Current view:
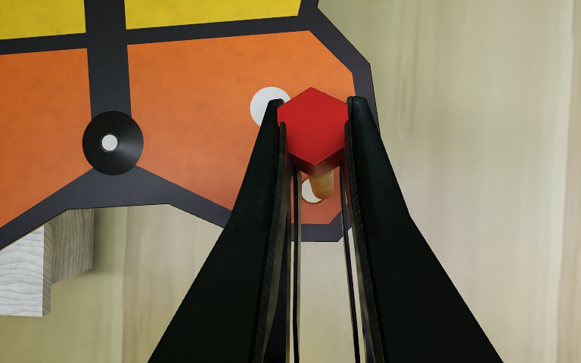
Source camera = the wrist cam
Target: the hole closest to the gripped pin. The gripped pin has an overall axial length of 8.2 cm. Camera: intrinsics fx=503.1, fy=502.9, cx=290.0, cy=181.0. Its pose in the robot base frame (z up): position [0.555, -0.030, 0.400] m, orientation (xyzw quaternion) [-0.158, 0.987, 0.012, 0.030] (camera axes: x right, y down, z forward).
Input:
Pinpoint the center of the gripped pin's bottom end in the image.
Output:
x=323, y=189
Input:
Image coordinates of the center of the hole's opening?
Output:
x=313, y=190
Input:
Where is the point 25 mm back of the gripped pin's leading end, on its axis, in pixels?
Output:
x=321, y=176
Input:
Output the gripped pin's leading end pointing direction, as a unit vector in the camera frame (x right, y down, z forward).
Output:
[0.09, 0.18, 0.98]
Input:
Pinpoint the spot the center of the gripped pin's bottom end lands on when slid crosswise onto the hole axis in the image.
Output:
x=312, y=190
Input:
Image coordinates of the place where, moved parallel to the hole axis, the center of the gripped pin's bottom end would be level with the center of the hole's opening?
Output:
x=323, y=189
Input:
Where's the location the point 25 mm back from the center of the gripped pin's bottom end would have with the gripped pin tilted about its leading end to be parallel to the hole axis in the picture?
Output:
x=323, y=191
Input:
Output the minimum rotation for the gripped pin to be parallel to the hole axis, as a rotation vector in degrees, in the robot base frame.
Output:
[-10, -5, 0]
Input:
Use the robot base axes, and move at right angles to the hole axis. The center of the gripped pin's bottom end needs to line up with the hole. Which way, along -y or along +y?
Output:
+y
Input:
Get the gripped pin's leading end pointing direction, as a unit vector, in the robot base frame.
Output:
[-0.09, 0.17, -0.98]
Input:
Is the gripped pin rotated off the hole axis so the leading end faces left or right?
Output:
Right
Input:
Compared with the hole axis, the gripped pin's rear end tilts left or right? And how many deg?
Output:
2° left
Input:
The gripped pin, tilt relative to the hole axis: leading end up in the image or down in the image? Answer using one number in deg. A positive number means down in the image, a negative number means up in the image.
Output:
11
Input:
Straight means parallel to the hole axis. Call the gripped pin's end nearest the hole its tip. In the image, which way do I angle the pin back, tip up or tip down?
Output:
Tip up
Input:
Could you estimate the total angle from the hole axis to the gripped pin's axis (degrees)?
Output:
11
